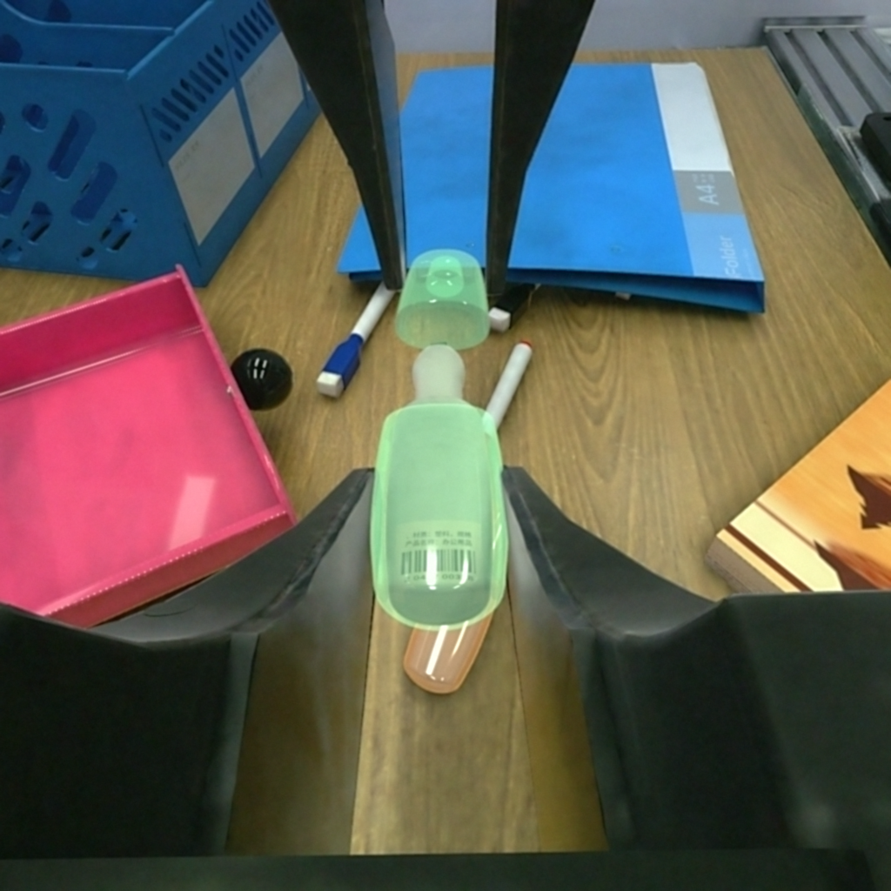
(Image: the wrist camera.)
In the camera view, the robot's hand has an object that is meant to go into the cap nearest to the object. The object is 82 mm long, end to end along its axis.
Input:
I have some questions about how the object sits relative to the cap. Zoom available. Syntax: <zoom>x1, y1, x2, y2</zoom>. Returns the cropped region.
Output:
<zoom>350, 300, 510, 460</zoom>
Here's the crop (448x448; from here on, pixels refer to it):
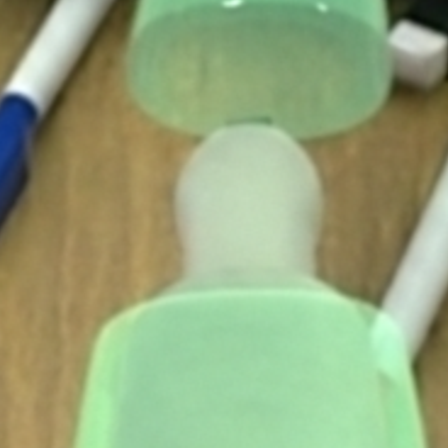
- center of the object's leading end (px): [249, 118]
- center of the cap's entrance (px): [258, 73]
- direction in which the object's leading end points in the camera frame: [-0.01, -0.68, 0.73]
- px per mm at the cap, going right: 10.6
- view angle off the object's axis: 34.7°
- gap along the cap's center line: 4.8 mm
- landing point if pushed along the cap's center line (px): [251, 92]
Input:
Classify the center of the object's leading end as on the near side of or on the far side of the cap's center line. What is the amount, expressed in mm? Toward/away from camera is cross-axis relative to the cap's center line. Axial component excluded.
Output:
2.1 mm to the far side
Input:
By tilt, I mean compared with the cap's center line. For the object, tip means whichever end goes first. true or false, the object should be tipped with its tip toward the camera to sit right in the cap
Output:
false
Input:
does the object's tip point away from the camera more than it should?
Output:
no
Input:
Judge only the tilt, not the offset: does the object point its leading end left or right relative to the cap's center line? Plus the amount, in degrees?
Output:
2.2° left
